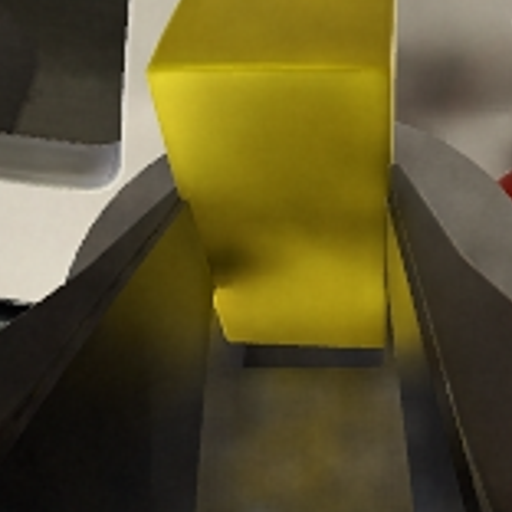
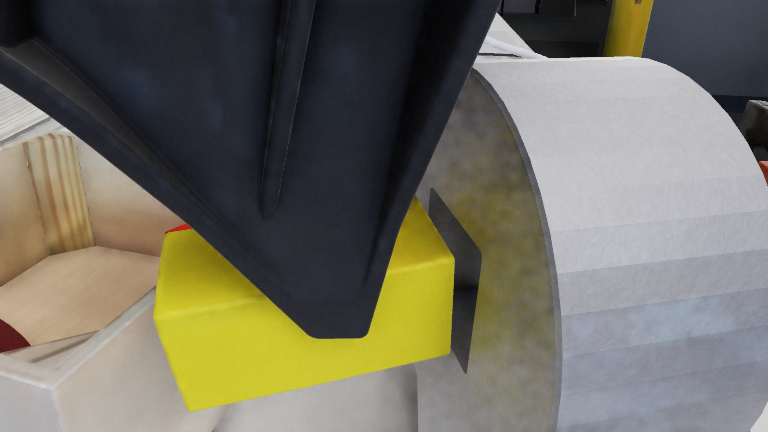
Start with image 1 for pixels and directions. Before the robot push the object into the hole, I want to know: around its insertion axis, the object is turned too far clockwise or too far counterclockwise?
Too far clockwise
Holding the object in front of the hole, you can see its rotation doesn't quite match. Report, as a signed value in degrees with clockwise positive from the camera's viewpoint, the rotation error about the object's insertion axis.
+4 degrees
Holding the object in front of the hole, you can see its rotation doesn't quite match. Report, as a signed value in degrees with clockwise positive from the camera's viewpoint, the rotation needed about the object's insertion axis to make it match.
-4 degrees
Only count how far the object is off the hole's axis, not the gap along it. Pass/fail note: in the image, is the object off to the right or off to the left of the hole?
Off to the right
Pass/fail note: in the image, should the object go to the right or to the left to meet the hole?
To the left
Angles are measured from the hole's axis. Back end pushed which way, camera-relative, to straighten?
Toward the camera.
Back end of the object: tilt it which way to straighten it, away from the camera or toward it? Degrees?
Toward the camera, 5°
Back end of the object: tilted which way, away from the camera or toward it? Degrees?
Away from the camera, 5°
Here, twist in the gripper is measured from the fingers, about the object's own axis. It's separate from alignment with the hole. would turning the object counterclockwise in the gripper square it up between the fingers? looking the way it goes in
yes
